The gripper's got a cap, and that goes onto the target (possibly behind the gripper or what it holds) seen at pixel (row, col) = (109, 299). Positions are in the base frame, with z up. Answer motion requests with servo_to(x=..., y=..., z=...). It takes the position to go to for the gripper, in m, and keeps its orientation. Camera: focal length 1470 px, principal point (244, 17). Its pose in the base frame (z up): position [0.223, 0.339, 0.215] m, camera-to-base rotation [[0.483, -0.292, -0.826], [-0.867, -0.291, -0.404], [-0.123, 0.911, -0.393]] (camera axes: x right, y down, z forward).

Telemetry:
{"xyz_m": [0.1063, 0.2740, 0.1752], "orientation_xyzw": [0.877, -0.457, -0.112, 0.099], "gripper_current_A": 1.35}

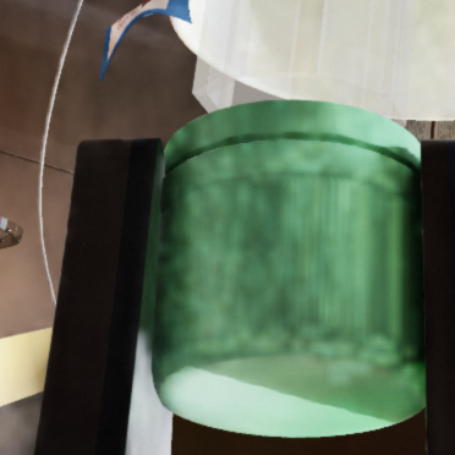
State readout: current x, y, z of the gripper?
[0.1063, 0.2740, 0.1752]
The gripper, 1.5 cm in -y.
servo_to(x=0.1063, y=0.2590, z=0.1752)
